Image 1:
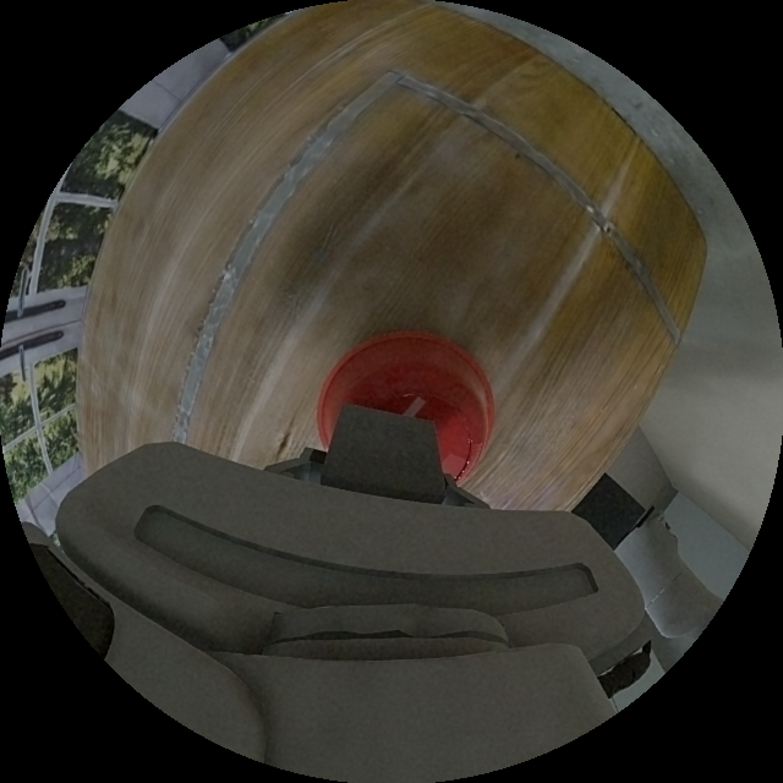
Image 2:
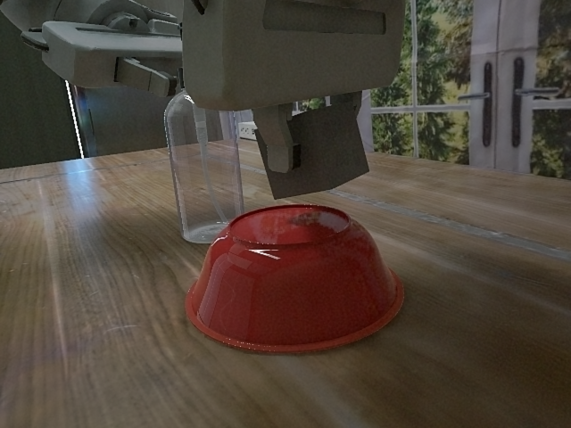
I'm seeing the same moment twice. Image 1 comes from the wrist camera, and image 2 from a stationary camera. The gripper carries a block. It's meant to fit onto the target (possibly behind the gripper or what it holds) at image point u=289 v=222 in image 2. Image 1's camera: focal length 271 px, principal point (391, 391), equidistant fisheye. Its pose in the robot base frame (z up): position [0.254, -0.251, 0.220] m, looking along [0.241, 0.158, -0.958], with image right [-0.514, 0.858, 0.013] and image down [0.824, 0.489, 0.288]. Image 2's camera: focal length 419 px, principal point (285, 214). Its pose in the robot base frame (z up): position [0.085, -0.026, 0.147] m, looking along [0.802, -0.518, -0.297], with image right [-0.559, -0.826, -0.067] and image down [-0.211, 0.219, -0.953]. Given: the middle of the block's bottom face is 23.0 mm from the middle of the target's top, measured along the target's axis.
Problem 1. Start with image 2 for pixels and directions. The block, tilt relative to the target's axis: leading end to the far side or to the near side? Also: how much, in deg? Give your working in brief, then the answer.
If it were straight, the block would be seen about 76° from end-on
It's seen about 84° from end-on
Its tail end leans 84 - 76 = 8° to the far side, so its leading end points to the near side
Final answer: Near side, 8°
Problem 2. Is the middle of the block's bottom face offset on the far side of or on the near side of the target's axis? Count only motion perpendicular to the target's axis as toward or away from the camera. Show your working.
Image 2: leading end at (322, 185), target at (289, 222)
Image 1: leading end at (379, 445), target at (412, 453)
Let g be the gap along the axis, d the offset away from image 2's camera, and s the offset to the right in image 2
s ≈ 25.9 mm
In image 2 it looks 25.7 mm out along the axis: 0.95 g + 0.32 d - 0.01 s = 25.7
In image 1 it looks -19.1 mm across the axis (right is positive): -0.97 d - 0.23 s = -19.1
Solving: g = 22.8 mm, d = 13.5 mm
Final answer: Far side
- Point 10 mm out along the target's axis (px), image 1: (413, 460)
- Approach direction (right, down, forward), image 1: [-0.01, -0.29, 0.96]
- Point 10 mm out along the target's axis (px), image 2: (288, 209)
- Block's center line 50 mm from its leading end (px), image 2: (304, 119)
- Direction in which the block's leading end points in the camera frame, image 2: [0.28, 0.95, 0.15]
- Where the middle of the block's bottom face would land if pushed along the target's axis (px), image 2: (323, 215)
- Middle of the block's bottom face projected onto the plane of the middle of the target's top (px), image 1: (380, 430)
